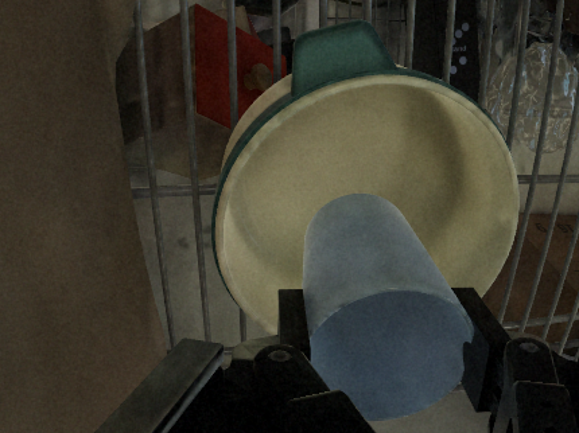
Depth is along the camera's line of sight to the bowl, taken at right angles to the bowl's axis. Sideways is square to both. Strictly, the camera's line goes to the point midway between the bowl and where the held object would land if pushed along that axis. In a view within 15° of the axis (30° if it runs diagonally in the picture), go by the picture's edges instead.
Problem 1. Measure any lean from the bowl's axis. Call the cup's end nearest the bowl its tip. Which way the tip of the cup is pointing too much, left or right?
It points too much to the right.
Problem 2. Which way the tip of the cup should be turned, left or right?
It should be turned to the left.
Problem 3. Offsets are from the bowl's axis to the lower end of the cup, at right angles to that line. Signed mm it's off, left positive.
7.8 mm
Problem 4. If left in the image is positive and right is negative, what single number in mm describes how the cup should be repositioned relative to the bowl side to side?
-7.8 mm
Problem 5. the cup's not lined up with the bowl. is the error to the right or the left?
to the left
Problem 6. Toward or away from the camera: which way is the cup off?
Toward the camera
